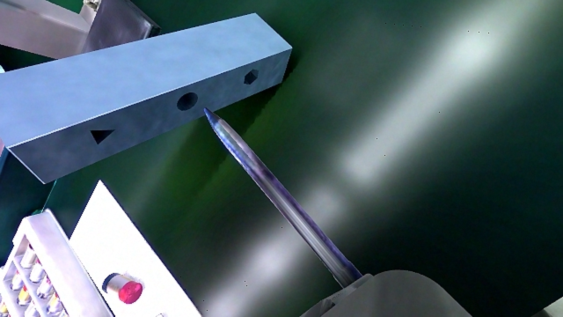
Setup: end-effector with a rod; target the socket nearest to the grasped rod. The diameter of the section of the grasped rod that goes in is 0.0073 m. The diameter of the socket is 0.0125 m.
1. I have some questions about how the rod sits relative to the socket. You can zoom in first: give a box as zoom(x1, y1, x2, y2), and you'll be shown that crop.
zoom(140, 60, 240, 160)
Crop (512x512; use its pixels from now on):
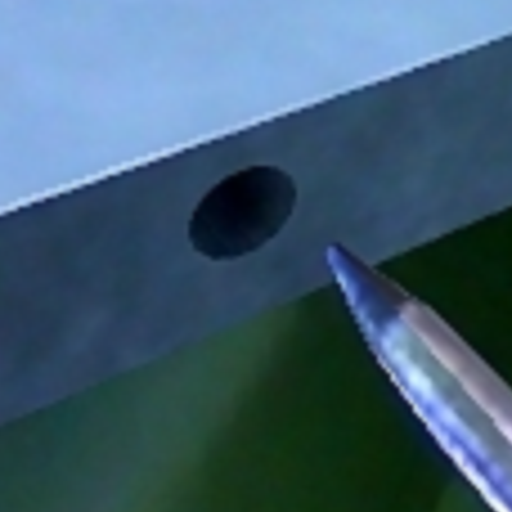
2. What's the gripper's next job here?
Shift the rod 5 mm left. Then push it straight in.
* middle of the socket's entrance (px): (243, 213)
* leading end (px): (333, 250)
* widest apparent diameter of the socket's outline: 119 px
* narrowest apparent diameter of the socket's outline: 76 px
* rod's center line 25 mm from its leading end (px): (476, 417)
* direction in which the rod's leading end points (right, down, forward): [-0.64, -0.71, 0.29]
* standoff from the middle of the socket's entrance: 9 mm
